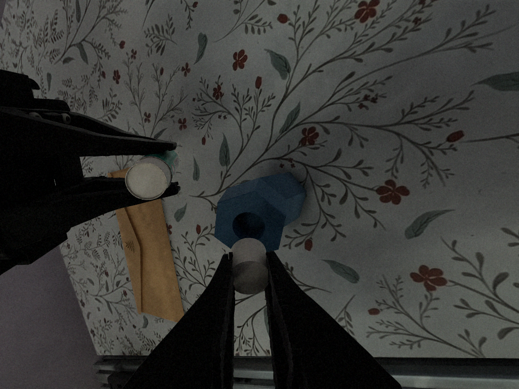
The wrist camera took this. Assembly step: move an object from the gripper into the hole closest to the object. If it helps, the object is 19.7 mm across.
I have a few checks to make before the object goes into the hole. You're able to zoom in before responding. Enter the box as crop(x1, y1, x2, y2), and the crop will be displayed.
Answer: crop(200, 190, 310, 300)
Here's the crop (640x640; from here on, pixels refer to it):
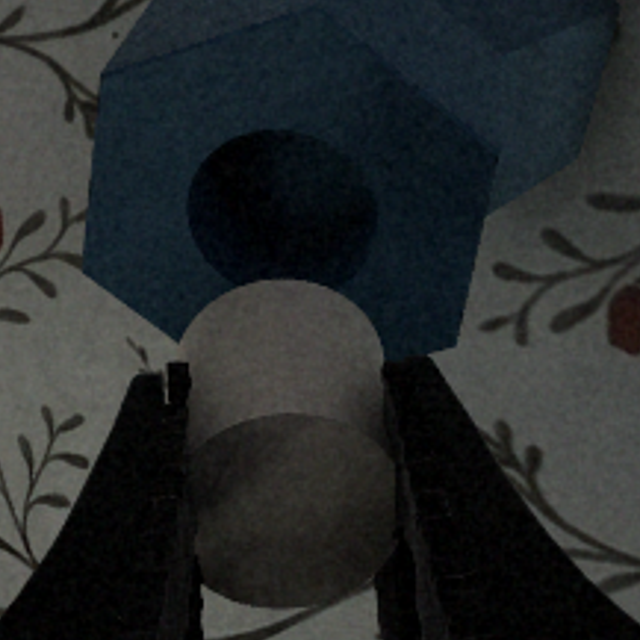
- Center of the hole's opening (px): x=281, y=216
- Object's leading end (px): x=279, y=369
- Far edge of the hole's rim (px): x=259, y=295
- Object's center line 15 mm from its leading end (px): x=284, y=471
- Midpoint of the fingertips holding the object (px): x=286, y=432
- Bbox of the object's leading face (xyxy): [175, 278, 383, 455]
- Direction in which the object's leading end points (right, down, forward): [-0.07, -0.35, 0.94]
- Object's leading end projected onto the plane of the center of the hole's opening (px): x=308, y=260
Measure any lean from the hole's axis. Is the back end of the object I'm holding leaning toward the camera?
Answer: Yes.
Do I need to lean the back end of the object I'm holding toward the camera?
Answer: No.
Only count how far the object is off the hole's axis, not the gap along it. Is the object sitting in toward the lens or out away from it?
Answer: out
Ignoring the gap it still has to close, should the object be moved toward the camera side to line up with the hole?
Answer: Yes
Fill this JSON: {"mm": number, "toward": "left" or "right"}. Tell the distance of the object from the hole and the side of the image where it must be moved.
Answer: {"mm": 4.1, "toward": "left"}
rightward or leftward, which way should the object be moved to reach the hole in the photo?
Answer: leftward
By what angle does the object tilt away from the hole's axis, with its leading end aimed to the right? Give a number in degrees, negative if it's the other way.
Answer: -10
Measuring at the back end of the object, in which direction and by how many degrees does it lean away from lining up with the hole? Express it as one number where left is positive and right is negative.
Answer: -10°
